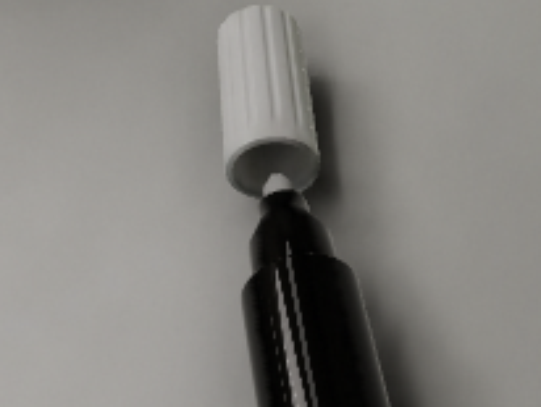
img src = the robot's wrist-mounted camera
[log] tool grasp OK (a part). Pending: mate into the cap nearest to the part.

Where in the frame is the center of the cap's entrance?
[273, 170]
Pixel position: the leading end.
[276, 175]
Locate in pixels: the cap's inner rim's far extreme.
[275, 197]
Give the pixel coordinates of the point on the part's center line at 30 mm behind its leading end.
[311, 347]
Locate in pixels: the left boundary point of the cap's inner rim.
[231, 174]
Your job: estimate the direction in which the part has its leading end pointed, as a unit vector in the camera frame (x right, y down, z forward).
[-0.19, -0.76, 0.62]
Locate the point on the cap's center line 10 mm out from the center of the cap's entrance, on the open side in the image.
[278, 226]
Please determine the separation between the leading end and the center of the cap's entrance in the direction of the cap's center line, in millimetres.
3.4 mm
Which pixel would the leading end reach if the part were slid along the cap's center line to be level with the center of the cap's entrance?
[274, 157]
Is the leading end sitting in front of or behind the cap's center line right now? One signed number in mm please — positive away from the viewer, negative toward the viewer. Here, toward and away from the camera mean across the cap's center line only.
-2.7
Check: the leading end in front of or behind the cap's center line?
in front
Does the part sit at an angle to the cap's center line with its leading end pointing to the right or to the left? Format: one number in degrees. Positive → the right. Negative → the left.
-4
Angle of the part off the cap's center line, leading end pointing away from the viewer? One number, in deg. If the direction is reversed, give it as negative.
+4
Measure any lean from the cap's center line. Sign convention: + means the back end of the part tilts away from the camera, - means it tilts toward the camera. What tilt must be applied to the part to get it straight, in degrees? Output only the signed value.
+4
